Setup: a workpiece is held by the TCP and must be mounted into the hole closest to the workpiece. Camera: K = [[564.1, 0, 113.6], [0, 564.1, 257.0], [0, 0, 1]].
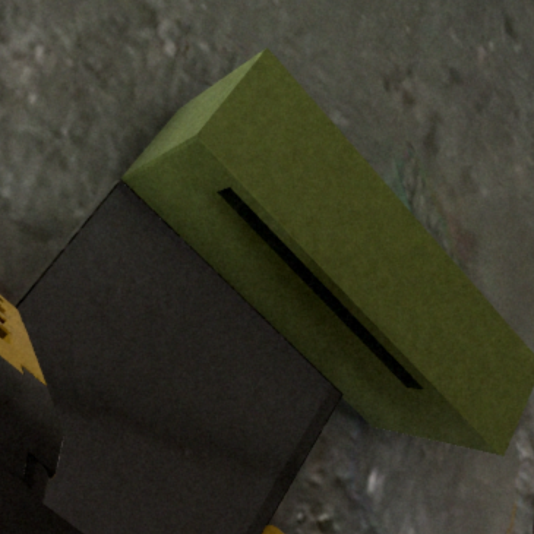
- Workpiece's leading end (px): [234, 293]
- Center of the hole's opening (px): [325, 295]
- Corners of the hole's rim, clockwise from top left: [216, 191], [229, 186], [425, 390], [406, 387]
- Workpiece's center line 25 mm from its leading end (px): [178, 375]
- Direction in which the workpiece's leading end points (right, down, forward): [0.59, -0.75, 0.30]
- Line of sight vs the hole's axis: 62.5 degrees
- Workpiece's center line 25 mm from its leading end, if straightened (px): [178, 375]
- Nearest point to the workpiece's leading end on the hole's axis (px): [290, 352]
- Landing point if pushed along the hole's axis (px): [273, 236]
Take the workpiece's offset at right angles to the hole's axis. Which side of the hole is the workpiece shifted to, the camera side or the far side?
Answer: The camera side, 13.1 mm.
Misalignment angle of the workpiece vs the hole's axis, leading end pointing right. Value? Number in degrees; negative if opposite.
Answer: 0.2
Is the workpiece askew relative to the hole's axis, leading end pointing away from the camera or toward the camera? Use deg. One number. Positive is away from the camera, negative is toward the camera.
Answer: -1.5
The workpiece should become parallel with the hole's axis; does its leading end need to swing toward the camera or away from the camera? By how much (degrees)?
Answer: 1.5 degrees away
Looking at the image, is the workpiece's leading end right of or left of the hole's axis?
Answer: Left
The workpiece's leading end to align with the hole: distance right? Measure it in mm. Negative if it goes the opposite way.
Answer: 19.1
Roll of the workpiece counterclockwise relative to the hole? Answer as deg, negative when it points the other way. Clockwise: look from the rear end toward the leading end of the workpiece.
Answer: -0.5
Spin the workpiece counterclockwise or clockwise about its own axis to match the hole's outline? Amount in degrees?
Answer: 0.5 degrees counterclockwise
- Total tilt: 1.5 degrees
